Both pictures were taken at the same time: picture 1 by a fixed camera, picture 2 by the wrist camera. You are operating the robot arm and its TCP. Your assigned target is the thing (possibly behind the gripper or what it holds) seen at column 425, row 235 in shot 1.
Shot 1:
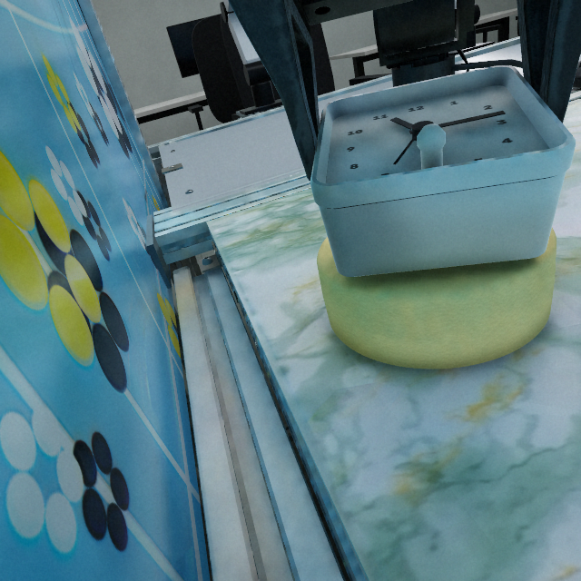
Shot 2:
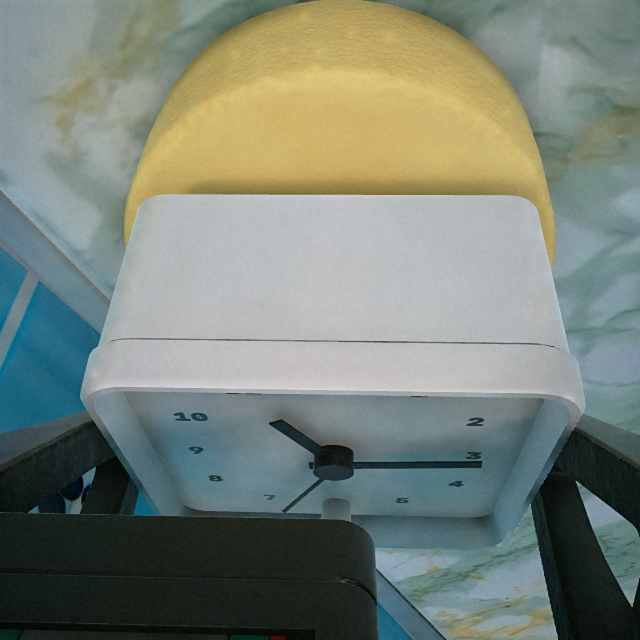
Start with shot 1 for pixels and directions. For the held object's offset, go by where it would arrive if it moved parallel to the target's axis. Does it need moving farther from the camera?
Yes.
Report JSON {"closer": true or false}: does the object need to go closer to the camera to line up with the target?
{"closer": false}
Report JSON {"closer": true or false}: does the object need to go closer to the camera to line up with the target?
{"closer": false}
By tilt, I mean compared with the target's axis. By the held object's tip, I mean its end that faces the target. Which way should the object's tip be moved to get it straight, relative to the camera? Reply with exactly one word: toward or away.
toward
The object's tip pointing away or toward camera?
away
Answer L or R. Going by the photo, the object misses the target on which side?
R
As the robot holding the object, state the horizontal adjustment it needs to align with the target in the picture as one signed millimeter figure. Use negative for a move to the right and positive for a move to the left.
+0.9 mm
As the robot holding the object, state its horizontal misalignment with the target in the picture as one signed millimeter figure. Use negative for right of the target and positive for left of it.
-0.9 mm
